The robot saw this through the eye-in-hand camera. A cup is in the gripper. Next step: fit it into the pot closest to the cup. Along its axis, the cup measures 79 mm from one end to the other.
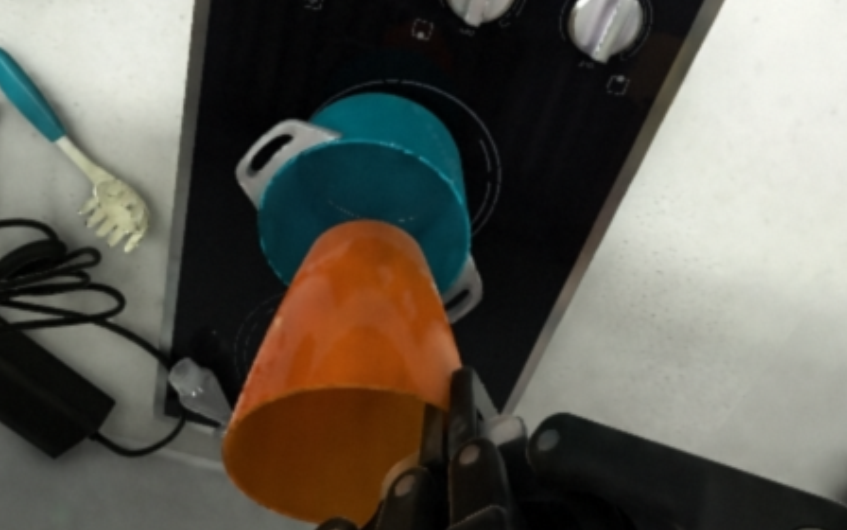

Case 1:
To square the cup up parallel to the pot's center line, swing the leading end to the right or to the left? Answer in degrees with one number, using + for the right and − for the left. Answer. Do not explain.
6
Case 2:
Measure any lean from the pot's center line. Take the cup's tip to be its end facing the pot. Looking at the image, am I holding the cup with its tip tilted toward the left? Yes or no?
Yes
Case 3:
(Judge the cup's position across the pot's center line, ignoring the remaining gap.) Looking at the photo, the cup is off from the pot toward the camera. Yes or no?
Yes
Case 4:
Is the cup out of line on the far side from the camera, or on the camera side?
On the camera side, 19.2 mm.
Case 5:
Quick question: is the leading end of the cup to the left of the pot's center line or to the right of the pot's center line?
right
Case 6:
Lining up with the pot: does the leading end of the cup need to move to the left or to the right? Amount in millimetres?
4.8 mm left
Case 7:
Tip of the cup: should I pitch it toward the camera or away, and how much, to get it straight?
Away, 6°
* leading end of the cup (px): (366, 262)
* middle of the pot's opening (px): (362, 235)
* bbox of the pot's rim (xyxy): [261, 142, 467, 315]
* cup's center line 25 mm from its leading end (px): (363, 311)
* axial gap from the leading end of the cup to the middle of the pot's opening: 42.0 mm
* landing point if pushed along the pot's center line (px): (377, 207)
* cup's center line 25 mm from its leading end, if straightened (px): (358, 306)
